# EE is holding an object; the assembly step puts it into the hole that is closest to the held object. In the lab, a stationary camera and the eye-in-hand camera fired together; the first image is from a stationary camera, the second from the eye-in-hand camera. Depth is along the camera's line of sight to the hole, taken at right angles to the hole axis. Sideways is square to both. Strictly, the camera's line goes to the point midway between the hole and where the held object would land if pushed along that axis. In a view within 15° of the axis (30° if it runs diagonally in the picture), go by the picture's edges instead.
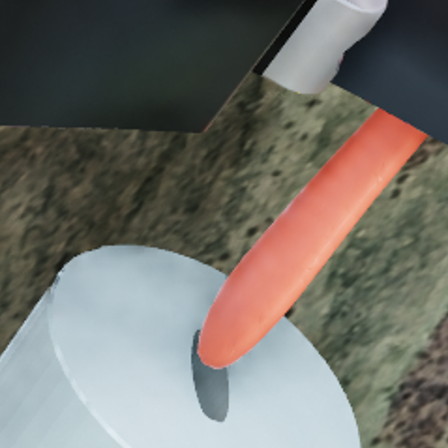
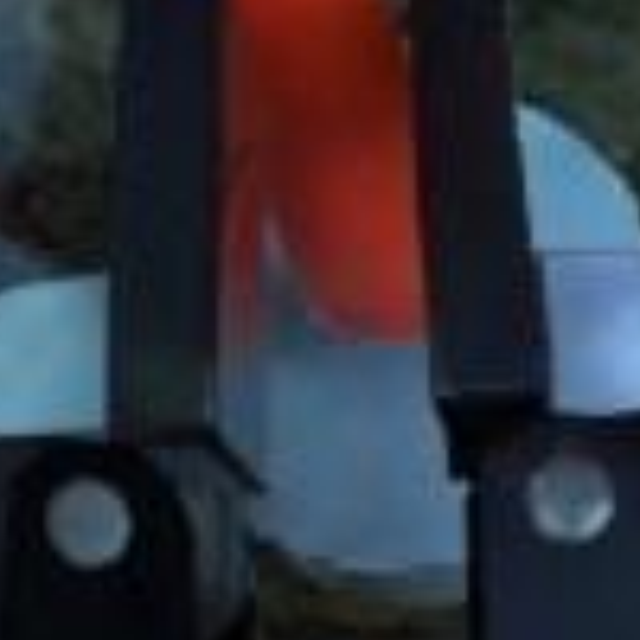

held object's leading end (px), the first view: (201, 355)
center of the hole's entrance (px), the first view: (210, 374)
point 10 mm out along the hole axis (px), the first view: (240, 336)
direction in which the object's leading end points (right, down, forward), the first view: [-0.52, 0.62, 0.59]
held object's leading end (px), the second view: (408, 336)
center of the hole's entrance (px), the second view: (397, 313)
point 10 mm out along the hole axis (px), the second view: (387, 288)
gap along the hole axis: 4 mm
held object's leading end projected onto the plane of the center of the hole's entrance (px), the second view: (412, 346)
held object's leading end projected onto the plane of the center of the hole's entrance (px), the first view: (188, 371)
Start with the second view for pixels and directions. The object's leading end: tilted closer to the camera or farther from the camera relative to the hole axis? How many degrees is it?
2.2° closer
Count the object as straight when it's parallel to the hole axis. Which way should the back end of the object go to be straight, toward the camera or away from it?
Toward the camera, by 2.2°.
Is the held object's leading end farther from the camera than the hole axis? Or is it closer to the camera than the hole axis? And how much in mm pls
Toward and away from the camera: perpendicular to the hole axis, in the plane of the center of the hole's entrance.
5 mm closer
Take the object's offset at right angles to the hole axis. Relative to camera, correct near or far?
Far
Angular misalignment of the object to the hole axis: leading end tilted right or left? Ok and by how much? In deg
1.4° left
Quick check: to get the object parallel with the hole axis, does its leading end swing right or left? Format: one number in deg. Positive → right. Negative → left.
1.4
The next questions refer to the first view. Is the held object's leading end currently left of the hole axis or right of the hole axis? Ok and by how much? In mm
3 mm left
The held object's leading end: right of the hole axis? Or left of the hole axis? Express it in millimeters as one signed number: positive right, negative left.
-3
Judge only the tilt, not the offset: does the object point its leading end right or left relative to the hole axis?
left
